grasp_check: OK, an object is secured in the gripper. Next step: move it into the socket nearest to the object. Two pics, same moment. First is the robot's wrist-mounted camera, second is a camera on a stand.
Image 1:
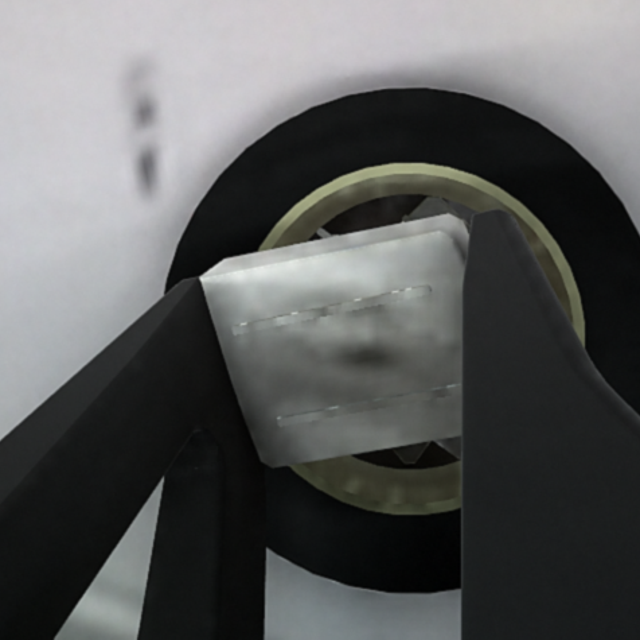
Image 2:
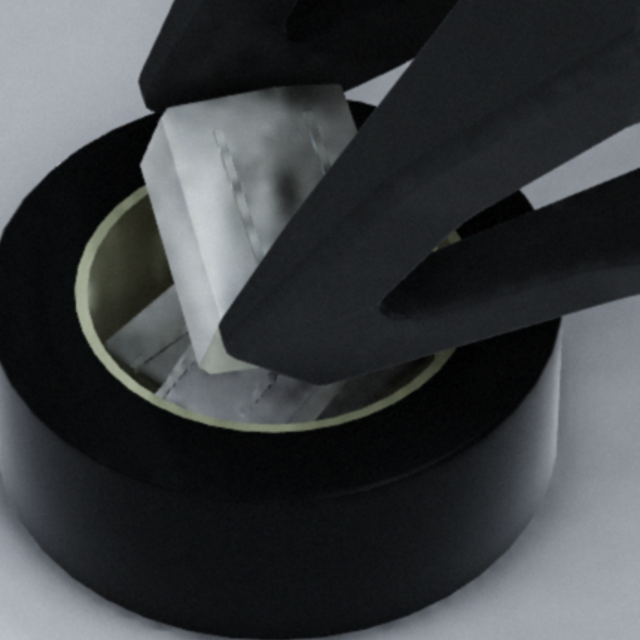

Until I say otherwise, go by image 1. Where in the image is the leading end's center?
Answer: (375, 323)

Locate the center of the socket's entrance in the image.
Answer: (408, 337)

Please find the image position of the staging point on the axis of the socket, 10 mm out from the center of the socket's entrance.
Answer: (408, 341)

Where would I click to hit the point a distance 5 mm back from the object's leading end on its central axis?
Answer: (366, 339)

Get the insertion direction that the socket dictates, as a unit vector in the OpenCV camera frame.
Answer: [0.04, 0.05, 1.00]

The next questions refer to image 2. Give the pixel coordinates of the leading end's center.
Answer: (258, 249)

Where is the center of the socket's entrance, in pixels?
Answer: (275, 286)

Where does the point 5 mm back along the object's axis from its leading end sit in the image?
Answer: (273, 218)

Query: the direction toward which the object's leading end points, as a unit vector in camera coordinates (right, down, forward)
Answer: [-0.31, 0.57, 0.76]

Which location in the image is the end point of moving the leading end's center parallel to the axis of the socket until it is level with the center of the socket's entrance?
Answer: (259, 311)

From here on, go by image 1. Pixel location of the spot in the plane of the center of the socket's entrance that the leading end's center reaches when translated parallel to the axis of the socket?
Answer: (378, 321)

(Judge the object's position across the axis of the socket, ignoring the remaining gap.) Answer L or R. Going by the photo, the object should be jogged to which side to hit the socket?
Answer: R

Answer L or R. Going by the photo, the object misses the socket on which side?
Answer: L

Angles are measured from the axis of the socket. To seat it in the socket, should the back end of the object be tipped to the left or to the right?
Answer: right

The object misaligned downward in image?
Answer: No

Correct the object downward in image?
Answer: Yes

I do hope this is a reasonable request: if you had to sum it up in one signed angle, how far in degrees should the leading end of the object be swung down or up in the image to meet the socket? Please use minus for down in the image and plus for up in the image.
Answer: -17°
